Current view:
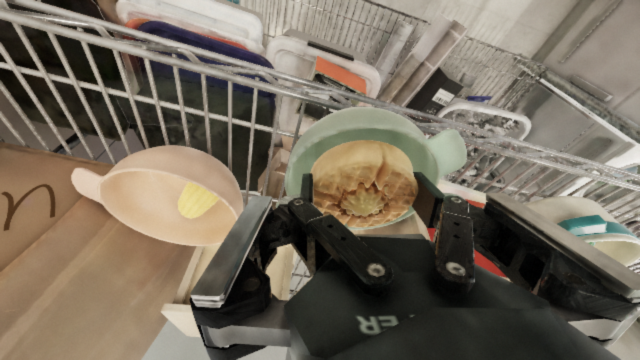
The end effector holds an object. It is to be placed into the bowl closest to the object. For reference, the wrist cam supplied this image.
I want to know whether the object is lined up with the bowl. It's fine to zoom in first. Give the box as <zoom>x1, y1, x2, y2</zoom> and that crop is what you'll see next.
<zoom>230, 0, 590, 360</zoom>
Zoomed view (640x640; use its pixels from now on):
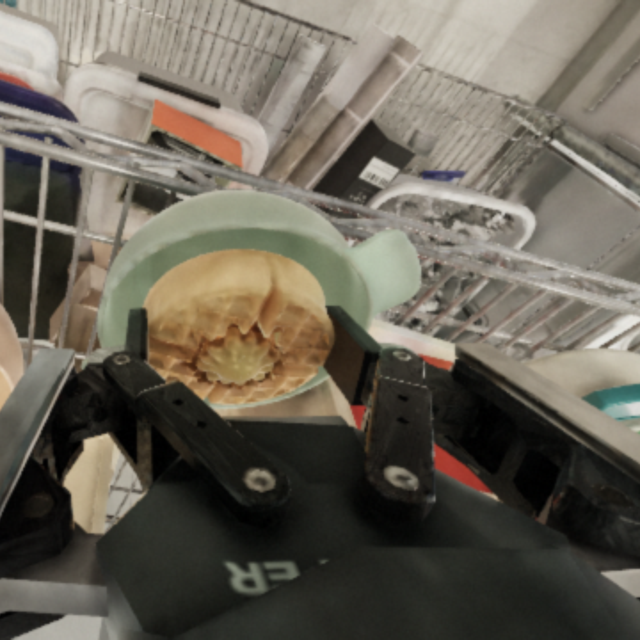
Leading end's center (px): (230, 315)
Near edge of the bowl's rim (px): (215, 230)
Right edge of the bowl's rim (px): (366, 320)
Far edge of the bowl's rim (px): (239, 405)
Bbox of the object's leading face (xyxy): [144, 246, 321, 366]
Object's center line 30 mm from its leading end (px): (238, 375)
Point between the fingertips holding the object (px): (229, 321)
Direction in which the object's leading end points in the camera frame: [0.02, -0.74, 0.68]
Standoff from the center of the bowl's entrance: 1.9 mm
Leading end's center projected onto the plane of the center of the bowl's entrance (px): (230, 312)
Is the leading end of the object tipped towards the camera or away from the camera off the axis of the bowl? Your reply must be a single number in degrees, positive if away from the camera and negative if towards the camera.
-1
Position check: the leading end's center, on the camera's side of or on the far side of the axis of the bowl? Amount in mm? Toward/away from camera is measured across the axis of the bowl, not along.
Camera's side, 15.7 mm
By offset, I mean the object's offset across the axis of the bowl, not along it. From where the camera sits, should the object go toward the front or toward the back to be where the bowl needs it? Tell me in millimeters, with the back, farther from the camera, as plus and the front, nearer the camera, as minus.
+15.7 mm
